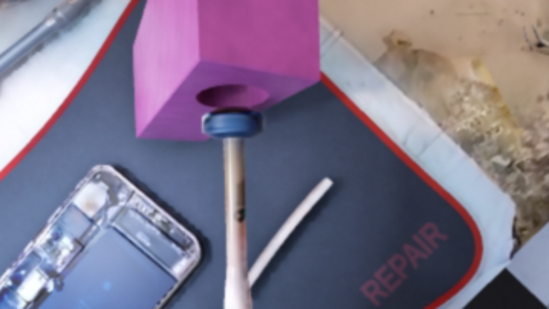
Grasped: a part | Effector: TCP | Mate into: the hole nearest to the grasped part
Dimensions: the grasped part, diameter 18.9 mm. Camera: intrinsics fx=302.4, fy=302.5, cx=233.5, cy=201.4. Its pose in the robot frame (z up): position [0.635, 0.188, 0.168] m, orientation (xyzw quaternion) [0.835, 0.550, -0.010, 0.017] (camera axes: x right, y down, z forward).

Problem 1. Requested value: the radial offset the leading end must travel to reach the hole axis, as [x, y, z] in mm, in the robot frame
[-0.1, -0.3, -3.1]
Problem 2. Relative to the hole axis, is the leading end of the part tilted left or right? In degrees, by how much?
0.8° right
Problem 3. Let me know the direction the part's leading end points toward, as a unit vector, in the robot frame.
[-0.92, 0.38, 0.09]
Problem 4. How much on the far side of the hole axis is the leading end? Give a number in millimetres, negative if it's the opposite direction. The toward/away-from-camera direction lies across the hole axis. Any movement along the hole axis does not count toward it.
-3.1
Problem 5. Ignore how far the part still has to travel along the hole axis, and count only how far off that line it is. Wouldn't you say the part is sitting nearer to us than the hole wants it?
Yes
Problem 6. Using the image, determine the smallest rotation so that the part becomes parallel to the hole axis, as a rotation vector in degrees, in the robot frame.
[-2, -5, 1]
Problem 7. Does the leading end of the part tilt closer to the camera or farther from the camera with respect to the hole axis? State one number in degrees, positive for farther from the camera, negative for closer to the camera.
-5.3
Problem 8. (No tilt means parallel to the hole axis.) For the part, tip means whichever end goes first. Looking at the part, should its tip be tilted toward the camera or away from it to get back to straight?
away
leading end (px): (233, 110)
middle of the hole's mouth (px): (232, 97)
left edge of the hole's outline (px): (196, 99)
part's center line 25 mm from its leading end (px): (234, 193)
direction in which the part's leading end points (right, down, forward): [-0.02, -0.99, -0.11]
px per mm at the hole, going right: 3.2
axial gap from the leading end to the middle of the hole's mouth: 4.7 mm
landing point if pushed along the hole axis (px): (232, 94)
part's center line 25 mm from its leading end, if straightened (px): (235, 193)
